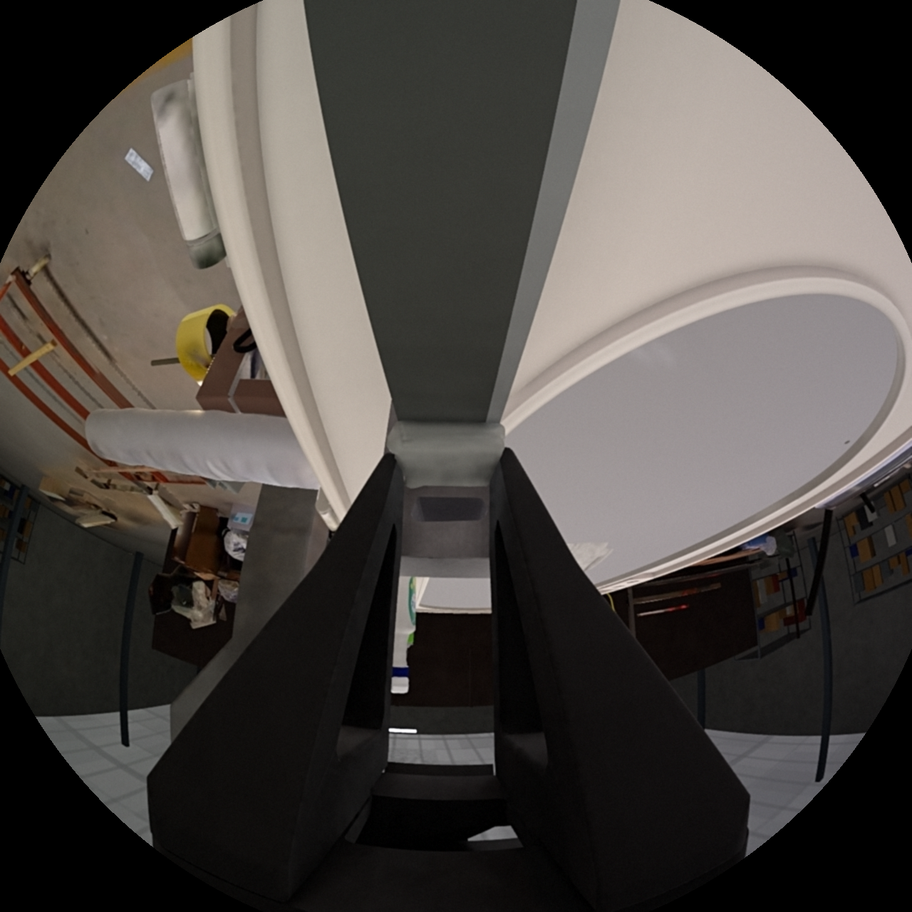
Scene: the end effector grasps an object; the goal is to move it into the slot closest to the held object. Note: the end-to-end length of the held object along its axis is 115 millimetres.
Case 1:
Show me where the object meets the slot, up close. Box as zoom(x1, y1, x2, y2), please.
zoom(220, 170, 680, 630)
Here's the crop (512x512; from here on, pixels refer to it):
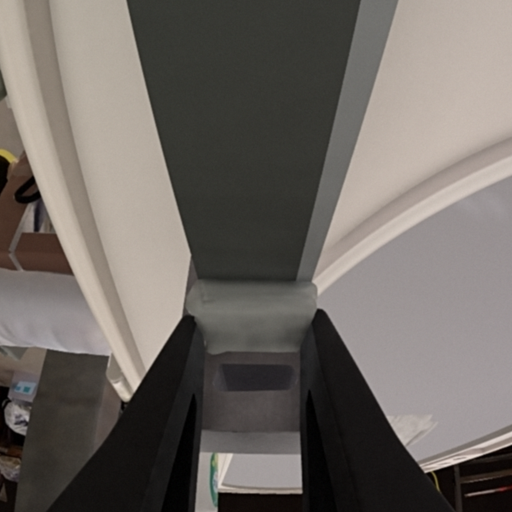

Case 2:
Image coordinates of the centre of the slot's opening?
[255, 378]

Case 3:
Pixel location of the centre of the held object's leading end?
[253, 342]

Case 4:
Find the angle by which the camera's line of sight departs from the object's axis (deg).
16.1

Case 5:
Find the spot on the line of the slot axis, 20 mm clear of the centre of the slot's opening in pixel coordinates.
[254, 348]

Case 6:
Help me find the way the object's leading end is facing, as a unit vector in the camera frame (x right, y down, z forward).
[-0.03, 0.34, 0.94]

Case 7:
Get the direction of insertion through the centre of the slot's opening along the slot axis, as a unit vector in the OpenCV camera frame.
[-0.01, 0.49, 0.87]

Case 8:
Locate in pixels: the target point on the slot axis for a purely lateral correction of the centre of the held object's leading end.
[254, 341]

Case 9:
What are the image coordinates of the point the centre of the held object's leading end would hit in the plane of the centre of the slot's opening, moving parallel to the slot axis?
[254, 379]

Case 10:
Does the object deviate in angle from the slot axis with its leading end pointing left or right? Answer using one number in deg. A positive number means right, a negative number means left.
-0.8

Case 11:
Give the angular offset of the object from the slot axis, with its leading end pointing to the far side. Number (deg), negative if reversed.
9.8
